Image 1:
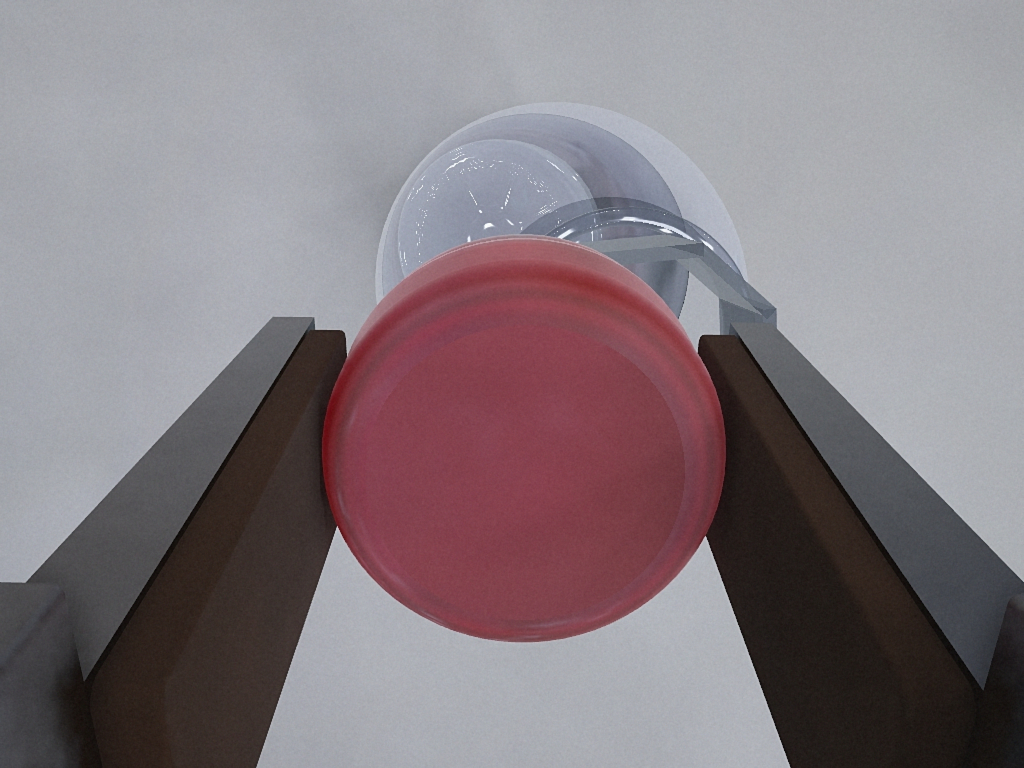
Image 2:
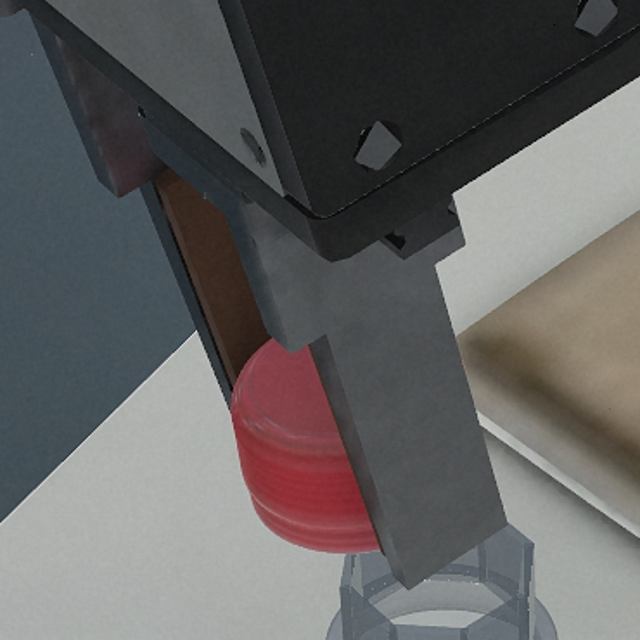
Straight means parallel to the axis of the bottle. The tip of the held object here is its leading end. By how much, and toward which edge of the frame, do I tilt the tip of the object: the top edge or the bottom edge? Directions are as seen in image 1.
5° toward the bottom edge
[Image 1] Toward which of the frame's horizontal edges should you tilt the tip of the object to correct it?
Toward the bottom edge
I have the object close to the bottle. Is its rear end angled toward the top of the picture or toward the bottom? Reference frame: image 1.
Bottom
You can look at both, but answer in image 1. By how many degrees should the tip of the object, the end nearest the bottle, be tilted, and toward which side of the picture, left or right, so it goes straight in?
5° to the left
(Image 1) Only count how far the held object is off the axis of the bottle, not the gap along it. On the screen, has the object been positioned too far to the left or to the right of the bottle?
It has been positioned too far to the left.
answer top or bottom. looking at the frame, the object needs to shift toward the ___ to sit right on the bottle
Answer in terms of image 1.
top
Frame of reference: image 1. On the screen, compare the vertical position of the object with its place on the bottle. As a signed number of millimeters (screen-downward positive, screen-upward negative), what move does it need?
-1.3 mm
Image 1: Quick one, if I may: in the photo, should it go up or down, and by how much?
Up, 1.3 mm
